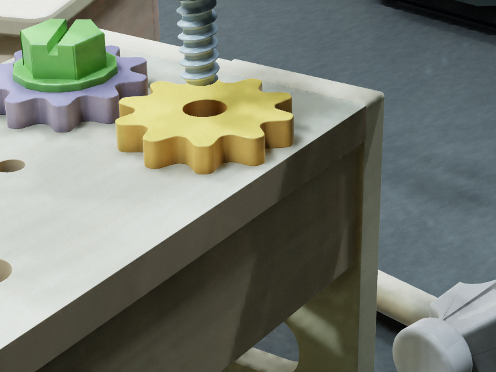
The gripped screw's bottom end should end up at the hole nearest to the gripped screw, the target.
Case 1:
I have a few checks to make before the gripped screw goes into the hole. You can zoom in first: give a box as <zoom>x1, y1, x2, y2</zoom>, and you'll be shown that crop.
<zoom>100, 0, 280, 180</zoom>
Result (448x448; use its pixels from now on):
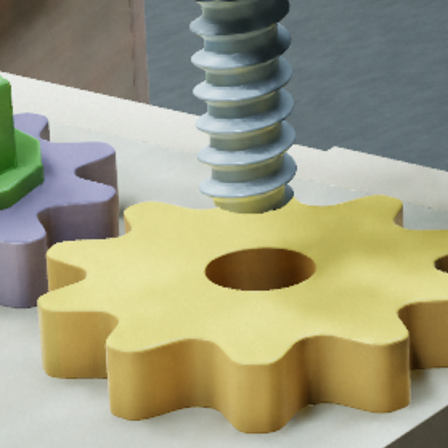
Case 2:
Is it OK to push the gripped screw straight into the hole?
Not yet. Shift the gripped screw 1.0 mm to the right and 1.4 mm further from the camera. Then guide it straight in.
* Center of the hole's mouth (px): (260, 268)
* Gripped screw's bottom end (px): (248, 199)
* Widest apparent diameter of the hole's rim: 111 px
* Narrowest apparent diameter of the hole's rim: 43 px
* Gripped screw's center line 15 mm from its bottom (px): (242, 80)
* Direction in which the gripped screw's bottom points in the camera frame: [0.03, 0.89, 0.45]
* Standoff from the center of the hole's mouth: 9.6 mm
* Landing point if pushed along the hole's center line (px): (251, 273)
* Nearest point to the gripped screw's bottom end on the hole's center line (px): (256, 194)
